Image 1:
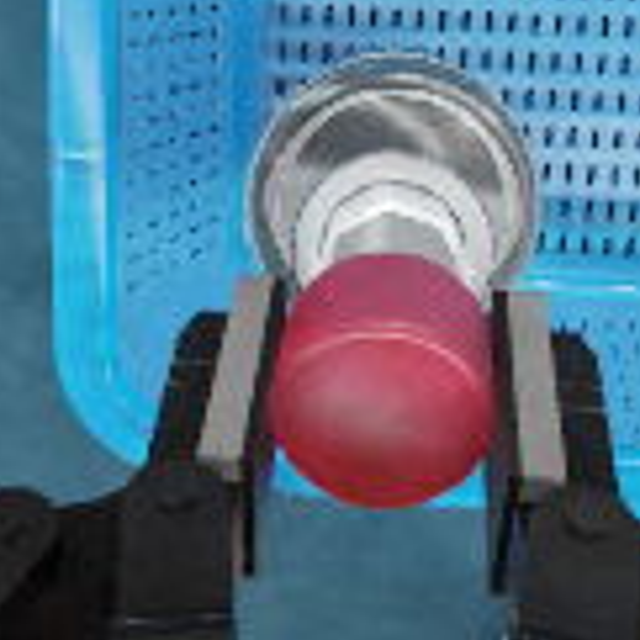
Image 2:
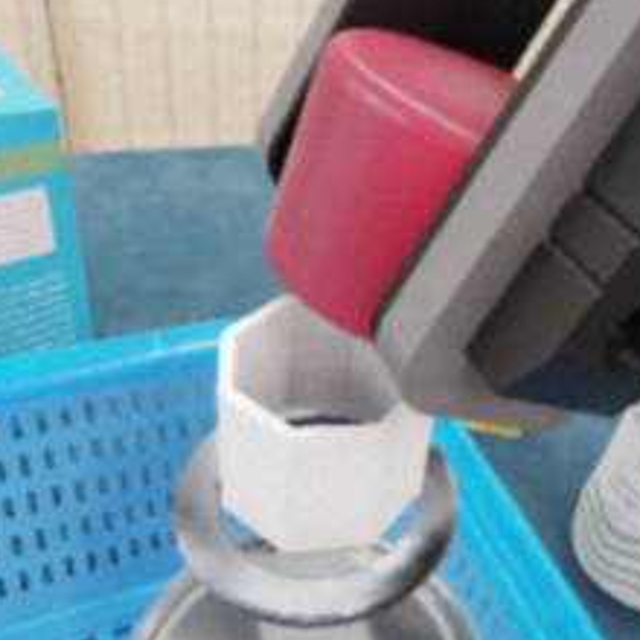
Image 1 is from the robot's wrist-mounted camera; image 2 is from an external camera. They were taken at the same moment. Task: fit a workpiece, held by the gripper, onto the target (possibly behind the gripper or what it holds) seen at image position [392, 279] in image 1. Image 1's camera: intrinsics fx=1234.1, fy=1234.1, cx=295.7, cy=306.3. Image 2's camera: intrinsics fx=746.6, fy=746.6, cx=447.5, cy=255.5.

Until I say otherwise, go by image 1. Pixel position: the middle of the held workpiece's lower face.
[387, 343]
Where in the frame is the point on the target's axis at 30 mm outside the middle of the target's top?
[392, 327]
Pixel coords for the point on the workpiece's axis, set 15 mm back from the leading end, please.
[382, 399]
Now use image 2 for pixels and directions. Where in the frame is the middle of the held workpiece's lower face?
[403, 272]
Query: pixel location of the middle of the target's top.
[329, 357]
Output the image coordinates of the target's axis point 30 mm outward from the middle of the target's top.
[347, 92]
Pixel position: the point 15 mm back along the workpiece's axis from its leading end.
[457, 144]
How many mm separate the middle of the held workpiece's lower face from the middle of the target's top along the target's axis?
9.9 mm
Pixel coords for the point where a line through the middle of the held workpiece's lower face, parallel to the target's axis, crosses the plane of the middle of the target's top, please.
[394, 345]
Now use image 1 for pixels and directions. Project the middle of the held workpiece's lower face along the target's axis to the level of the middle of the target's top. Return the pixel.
[387, 327]
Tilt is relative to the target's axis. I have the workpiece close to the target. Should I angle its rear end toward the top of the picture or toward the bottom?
Top
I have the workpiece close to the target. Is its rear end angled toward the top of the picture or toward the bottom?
Bottom
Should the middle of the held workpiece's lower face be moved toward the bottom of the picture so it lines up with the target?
no
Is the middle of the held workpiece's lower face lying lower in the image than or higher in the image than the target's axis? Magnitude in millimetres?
7.5 mm lower
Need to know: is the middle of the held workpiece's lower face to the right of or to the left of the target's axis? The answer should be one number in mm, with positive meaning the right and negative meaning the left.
-0.6
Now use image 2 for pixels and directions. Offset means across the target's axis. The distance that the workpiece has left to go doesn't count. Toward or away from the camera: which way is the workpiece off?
Away from the camera
